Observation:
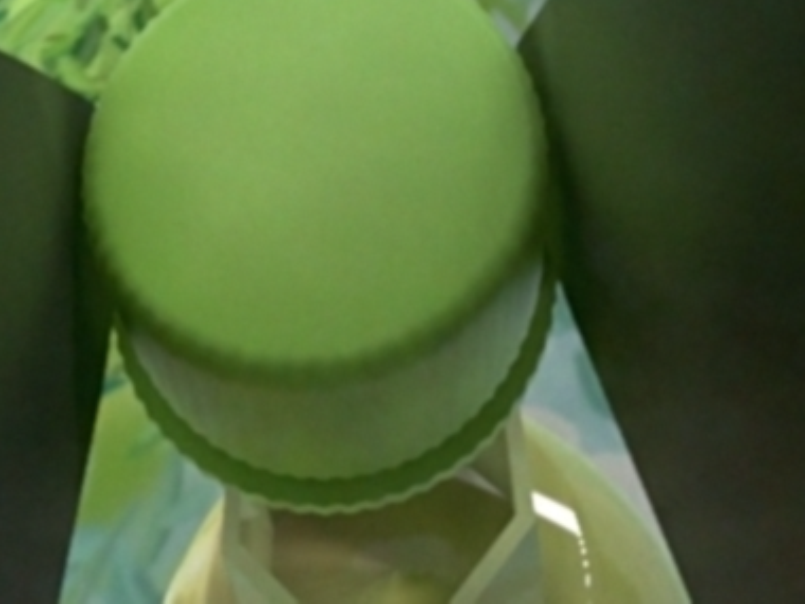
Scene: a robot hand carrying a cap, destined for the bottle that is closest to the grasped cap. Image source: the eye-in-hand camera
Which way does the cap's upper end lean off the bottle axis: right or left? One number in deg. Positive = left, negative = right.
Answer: -1

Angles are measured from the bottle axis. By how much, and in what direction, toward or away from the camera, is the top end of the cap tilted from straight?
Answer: 16° toward the camera

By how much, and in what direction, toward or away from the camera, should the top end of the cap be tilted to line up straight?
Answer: 16° away from the camera

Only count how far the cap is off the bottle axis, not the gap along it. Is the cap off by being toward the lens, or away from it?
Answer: Away from the lens, 3 mm.

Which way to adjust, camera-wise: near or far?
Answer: Near.

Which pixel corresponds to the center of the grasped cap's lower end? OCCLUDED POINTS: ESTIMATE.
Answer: (335, 261)

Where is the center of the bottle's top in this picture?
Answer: (376, 470)

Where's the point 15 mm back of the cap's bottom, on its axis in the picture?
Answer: (319, 166)

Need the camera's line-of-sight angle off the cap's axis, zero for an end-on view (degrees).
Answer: 23°

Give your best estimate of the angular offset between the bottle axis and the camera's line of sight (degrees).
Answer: 31°

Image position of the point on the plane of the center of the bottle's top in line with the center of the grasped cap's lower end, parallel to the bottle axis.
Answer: (371, 438)

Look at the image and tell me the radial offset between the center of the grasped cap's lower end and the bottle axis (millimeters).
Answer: 3 mm
